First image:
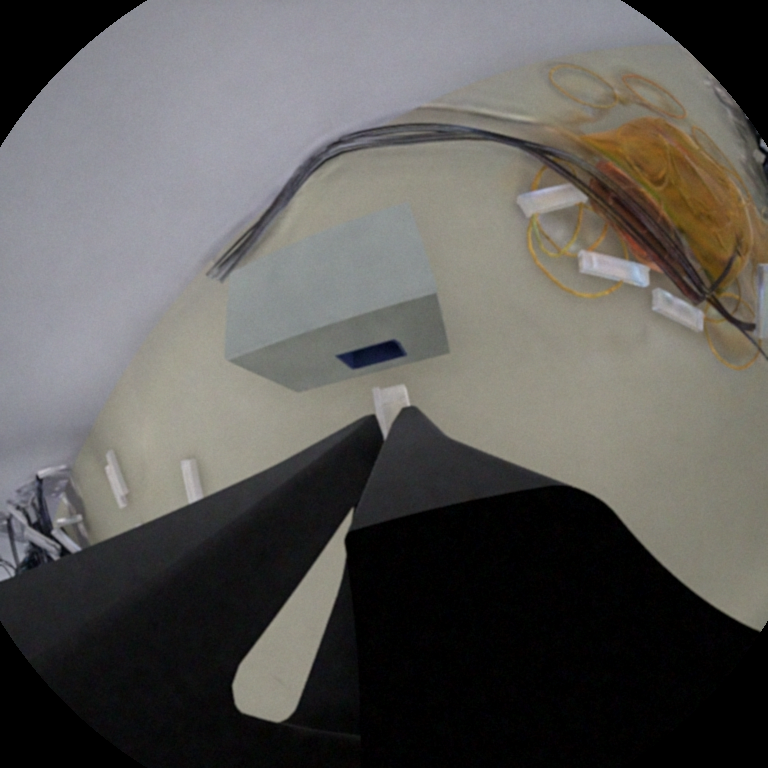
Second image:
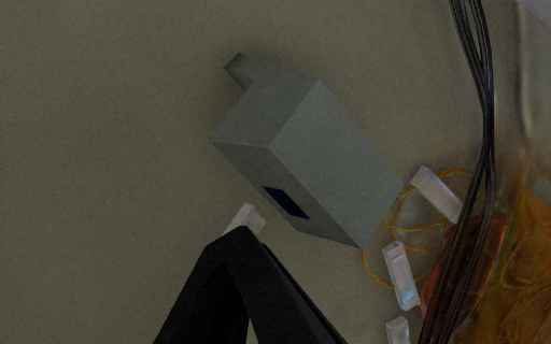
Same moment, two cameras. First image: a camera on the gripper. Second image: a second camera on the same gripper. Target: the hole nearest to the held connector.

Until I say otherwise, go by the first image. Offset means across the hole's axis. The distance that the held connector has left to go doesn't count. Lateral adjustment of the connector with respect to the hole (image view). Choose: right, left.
Left
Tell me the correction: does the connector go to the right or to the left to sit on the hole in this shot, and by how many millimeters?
To the left, 2.4 millimeters
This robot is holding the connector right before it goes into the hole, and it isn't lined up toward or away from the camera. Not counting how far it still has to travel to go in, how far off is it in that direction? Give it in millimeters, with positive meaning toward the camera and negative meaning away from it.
-9.9 mm
